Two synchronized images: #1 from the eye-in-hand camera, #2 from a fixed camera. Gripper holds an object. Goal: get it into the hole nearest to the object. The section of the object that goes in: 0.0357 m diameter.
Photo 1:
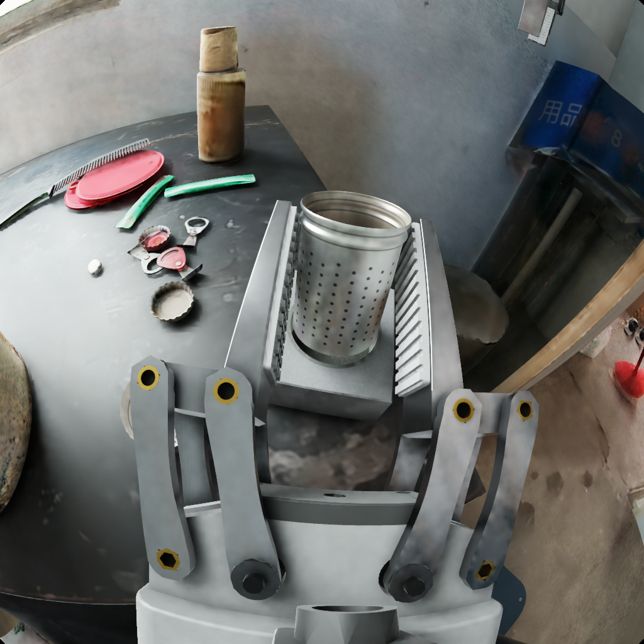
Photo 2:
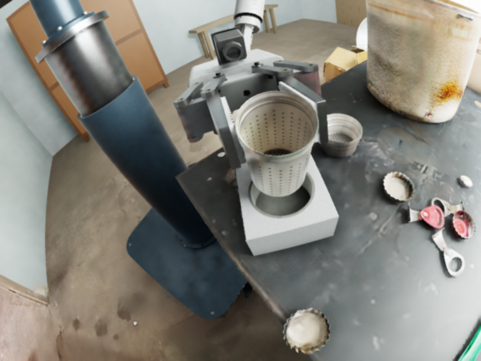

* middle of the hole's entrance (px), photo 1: (334, 325)
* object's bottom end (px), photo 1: (334, 328)
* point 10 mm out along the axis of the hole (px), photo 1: (338, 312)
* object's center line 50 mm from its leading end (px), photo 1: (355, 217)
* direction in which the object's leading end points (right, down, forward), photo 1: [-0.12, 0.77, 0.63]
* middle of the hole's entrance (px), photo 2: (281, 188)
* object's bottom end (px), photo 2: (278, 171)
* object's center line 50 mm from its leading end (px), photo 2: (276, 124)
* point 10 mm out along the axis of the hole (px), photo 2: (279, 179)
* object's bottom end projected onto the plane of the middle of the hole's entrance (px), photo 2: (279, 179)
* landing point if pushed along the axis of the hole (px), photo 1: (331, 338)
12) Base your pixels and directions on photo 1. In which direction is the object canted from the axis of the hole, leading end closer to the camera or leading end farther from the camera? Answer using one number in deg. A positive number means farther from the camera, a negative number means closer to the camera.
-15
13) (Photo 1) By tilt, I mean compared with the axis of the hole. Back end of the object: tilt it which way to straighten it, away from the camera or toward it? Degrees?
Toward the camera, 15°
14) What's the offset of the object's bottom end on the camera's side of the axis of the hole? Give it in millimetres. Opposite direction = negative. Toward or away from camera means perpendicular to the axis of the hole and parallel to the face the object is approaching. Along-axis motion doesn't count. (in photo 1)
7.7
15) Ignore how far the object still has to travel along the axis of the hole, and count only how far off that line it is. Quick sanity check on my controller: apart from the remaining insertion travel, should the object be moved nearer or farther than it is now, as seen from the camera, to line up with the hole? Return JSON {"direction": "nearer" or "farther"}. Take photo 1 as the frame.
{"direction": "farther"}
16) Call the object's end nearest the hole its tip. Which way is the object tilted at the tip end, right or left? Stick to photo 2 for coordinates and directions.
Left
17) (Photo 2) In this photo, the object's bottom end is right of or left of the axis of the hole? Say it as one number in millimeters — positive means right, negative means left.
-0.4
